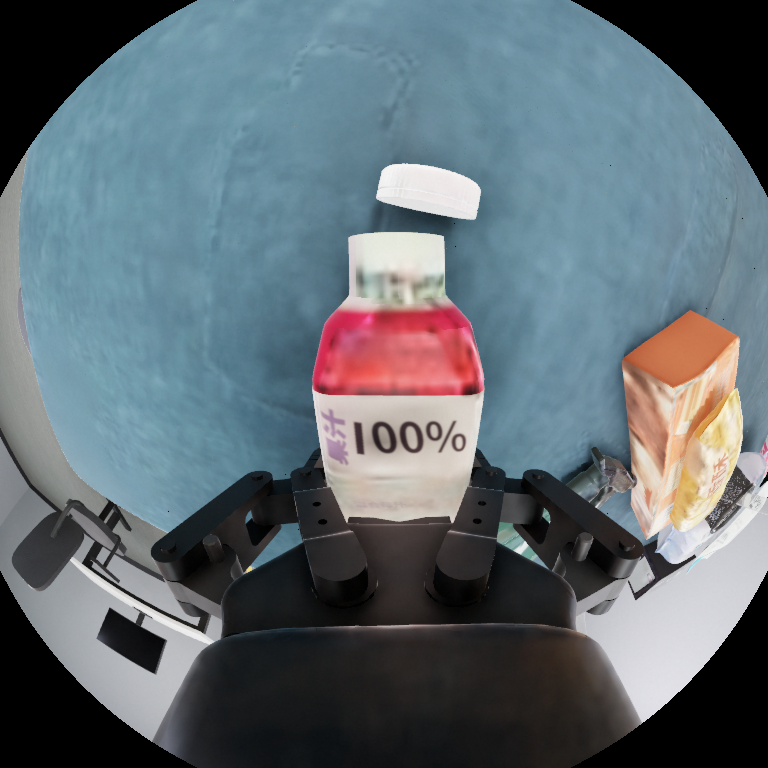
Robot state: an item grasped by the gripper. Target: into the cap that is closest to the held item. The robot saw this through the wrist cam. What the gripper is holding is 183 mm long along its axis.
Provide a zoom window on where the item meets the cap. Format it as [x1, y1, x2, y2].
[180, 130, 610, 560]
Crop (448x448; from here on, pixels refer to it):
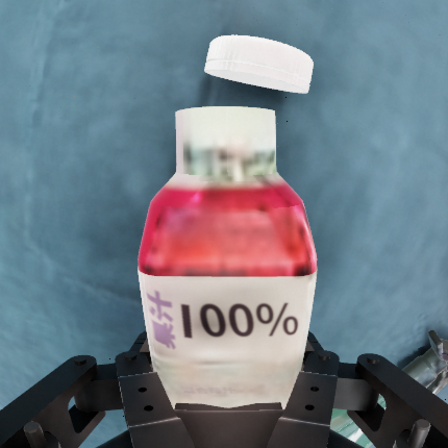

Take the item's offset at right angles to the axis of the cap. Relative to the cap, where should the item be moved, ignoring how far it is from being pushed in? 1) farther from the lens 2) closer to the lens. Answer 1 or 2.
1

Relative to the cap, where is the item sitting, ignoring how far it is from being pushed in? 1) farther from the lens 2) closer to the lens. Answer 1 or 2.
2

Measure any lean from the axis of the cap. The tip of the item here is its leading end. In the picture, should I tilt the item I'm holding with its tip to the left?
No

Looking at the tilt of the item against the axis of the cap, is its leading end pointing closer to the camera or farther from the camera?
farther

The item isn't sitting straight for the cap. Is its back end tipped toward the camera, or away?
Toward
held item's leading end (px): x=225, y=110
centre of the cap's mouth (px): x=256, y=80
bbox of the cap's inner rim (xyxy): [210, 69, 302, 91]
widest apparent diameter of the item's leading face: 99 px
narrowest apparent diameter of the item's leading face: 7 px
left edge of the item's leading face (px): x=176, y=112
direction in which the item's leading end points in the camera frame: [-0.02, -0.91, -0.42]
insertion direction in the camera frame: [0.18, -0.86, -0.49]
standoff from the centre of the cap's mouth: 0.0139 m
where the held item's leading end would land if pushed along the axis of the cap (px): x=233, y=71
